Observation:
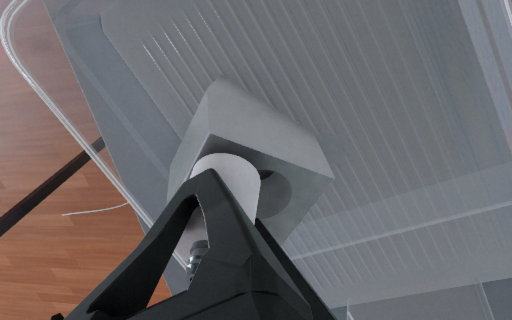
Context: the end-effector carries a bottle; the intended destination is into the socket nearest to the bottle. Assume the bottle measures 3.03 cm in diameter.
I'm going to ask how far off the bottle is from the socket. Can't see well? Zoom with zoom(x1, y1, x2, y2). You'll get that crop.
zoom(60, 0, 340, 280)
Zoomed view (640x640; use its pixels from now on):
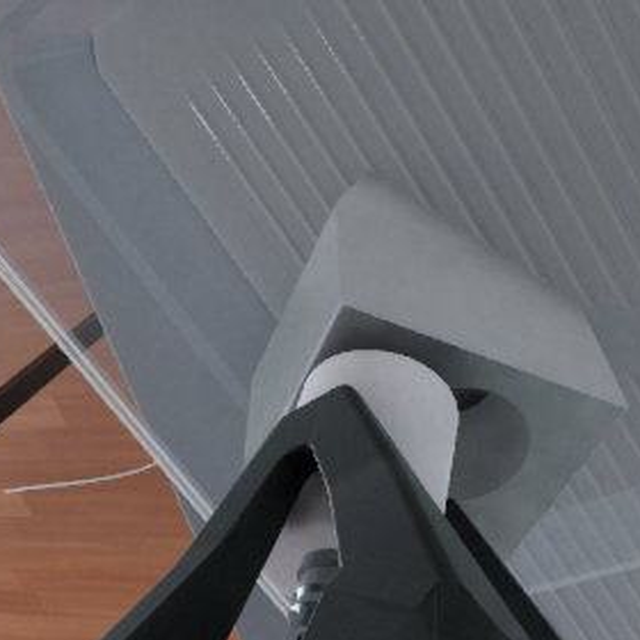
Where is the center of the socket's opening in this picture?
x=455, y=448
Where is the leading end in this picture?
x=381, y=403
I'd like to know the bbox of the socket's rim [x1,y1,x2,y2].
[379, 388, 530, 502]
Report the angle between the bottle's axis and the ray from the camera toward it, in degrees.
48
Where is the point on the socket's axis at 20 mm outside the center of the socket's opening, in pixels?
x=469, y=516
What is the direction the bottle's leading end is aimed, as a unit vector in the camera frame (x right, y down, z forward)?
[0.12, -0.69, 0.72]
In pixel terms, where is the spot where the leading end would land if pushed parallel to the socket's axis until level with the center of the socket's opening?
x=380, y=387
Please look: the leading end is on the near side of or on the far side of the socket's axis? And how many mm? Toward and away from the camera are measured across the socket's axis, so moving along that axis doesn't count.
19.5 mm to the near side
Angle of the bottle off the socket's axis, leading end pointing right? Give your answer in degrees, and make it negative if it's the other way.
15
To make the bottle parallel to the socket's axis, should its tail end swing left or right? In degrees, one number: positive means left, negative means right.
-15
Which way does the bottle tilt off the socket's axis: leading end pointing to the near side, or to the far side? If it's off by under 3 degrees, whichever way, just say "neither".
Near side
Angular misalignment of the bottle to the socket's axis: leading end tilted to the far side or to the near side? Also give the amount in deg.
6 degrees to the near side
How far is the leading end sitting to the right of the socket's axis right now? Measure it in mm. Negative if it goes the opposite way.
-13.5
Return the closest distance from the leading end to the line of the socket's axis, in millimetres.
23.7
